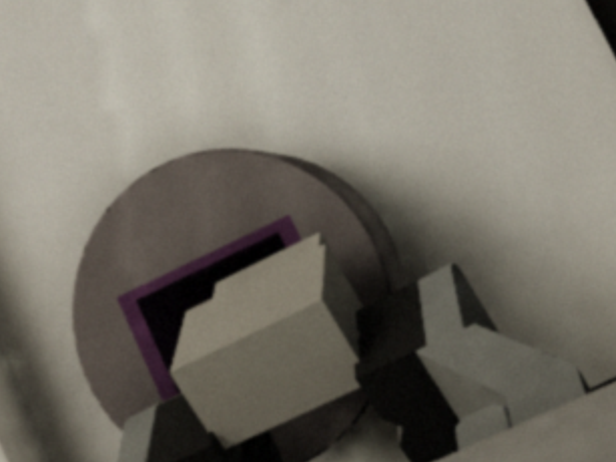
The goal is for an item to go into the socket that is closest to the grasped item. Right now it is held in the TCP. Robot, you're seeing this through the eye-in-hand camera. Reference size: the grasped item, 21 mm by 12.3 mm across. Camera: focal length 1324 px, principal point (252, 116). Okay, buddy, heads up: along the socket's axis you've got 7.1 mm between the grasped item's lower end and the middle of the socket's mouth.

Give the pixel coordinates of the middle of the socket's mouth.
(227, 313)
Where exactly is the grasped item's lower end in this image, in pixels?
(281, 281)
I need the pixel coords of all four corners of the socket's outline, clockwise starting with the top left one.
(135, 300), (278, 231), (322, 326), (177, 393)
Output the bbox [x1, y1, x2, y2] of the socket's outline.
[135, 231, 322, 393]
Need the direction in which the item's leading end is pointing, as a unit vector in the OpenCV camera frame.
[0.08, -0.33, 0.94]
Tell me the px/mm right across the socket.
6.8
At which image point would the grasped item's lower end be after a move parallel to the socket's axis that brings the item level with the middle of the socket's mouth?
(290, 277)
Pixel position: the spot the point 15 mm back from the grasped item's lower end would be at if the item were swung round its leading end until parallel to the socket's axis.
(261, 289)
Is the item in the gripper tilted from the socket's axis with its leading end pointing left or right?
Left
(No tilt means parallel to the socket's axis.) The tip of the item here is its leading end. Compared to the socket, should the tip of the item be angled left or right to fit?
Right.
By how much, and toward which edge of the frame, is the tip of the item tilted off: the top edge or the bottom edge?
22° toward the top edge
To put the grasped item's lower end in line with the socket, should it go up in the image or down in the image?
Down
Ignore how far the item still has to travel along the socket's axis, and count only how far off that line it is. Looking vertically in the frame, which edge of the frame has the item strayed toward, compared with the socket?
The top edge
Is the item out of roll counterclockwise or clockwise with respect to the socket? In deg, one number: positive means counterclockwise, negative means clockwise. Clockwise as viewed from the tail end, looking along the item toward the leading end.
1
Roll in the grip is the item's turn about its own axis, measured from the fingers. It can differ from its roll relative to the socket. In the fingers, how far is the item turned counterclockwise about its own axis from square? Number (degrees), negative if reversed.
0
